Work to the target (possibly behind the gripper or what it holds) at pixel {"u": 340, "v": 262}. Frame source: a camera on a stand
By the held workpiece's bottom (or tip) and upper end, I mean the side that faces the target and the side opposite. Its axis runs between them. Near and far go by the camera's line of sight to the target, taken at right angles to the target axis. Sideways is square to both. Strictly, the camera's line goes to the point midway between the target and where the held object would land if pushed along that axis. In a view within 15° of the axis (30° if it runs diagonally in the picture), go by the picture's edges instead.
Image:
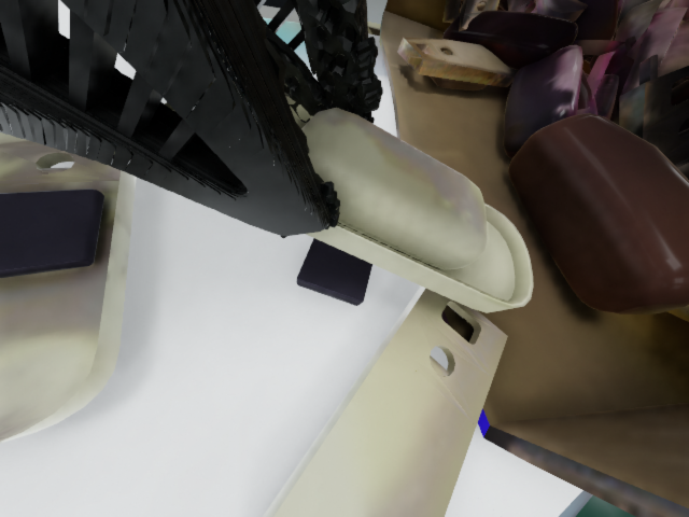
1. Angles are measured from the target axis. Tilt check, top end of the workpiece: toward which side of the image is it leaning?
Right
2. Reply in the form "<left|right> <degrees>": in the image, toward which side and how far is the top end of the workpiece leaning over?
right 6
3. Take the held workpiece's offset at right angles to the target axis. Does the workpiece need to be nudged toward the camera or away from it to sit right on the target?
Toward it
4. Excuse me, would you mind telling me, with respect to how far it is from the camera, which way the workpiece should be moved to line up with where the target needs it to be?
Nearer the camera
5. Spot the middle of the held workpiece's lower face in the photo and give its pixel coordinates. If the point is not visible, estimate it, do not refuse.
(357, 202)
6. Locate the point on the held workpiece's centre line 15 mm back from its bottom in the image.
(383, 160)
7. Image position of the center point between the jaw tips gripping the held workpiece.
(334, 180)
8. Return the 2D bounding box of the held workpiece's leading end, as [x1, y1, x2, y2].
[154, 81, 506, 311]
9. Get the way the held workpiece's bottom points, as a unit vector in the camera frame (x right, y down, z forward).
[-0.32, 0.39, 0.86]
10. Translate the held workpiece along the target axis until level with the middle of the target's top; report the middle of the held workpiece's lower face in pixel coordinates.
(337, 250)
